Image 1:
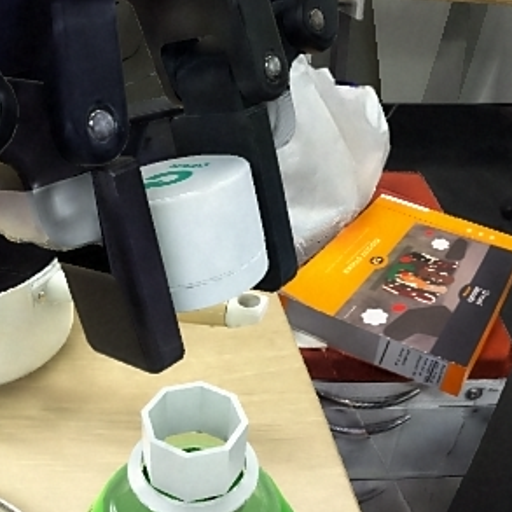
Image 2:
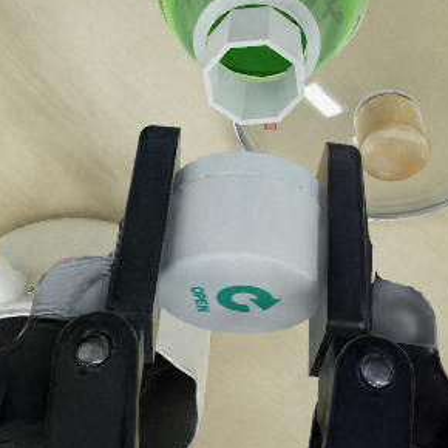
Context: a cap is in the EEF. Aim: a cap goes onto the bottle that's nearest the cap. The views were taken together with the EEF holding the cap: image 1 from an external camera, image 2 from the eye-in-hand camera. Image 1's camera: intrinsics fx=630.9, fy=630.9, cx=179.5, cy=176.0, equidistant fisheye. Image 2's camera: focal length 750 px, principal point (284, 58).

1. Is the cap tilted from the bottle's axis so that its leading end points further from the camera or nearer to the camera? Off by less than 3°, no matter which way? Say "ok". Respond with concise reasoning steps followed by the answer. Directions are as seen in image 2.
Leading end at (246, 196)
20 mm back along its center line: (238, 296)
If it were straight, that would be at (240, 275)
The difference has a component of 24.0 px further from the camera
At about 4.21 px/mm, that's 24.0 / 4.21 = 5.7 mm
Its rear end leans asin(5.7 / 20) = 17° that way, so its leading end points nearer to the camera
So: nearer
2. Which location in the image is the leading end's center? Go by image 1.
(192, 277)
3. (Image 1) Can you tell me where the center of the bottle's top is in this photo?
(193, 417)
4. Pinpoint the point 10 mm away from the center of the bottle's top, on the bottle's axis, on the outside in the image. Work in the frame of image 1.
(194, 386)
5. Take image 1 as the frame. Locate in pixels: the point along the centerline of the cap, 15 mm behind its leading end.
(176, 204)
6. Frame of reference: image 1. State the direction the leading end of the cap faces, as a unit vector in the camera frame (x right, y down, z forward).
[0.21, 0.95, 0.23]
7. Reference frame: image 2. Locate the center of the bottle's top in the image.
(254, 84)
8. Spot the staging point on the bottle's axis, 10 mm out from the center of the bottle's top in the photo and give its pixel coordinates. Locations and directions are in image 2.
(251, 107)
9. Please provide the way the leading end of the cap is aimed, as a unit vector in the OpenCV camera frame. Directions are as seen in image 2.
[0.04, -0.72, 0.69]
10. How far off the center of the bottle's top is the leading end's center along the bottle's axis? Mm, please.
39.1 mm
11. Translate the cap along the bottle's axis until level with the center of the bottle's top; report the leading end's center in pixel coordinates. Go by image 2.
(255, 86)
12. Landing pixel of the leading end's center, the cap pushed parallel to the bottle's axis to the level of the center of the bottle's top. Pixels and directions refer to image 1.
(190, 416)
